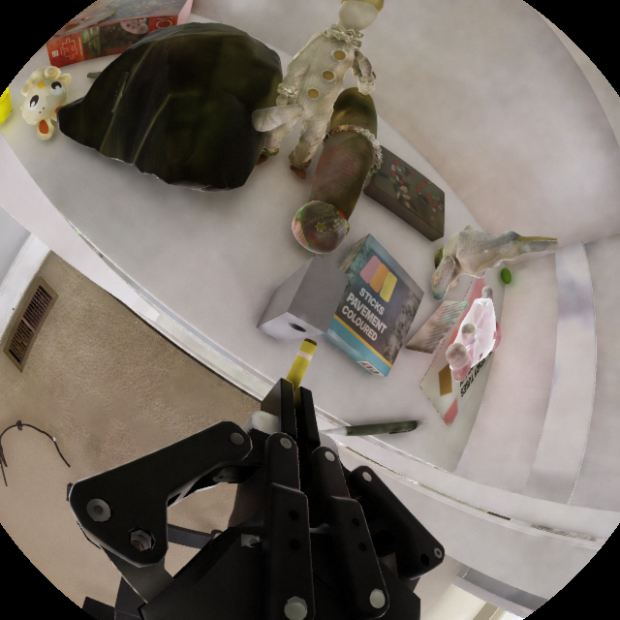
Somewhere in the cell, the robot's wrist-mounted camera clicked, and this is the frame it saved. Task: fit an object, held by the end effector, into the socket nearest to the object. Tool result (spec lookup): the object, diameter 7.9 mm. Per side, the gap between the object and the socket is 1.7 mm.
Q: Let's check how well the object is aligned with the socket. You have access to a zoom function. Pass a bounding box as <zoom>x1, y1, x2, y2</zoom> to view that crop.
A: <zoom>250, 290, 360, 400</zoom>
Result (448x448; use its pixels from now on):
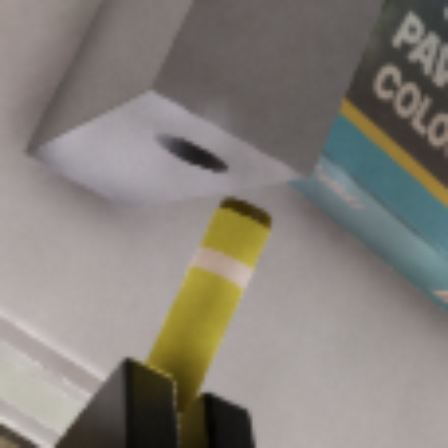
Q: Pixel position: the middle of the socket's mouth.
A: x=191, y=153
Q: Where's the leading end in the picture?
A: x=248, y=208
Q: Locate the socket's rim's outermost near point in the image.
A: x=194, y=143
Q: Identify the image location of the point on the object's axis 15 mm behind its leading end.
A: x=202, y=309
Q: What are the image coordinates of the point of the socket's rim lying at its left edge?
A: x=154, y=136
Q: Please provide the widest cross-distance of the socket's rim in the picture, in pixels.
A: 81
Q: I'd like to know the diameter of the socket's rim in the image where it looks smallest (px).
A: 19
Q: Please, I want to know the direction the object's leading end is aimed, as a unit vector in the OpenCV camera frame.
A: [0.40, -0.86, 0.31]
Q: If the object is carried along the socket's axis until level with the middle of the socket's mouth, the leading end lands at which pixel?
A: x=261, y=178
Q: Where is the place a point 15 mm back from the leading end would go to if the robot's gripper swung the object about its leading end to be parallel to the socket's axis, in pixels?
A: x=203, y=309
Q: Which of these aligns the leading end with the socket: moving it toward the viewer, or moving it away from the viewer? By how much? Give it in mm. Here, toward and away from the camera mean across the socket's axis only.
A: Can't tell exactly from this view: probably between 4.0 mm toward and 6.0 mm away. I'd look again from closer, or from another side.
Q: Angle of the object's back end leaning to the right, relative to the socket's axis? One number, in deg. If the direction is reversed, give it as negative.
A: 0
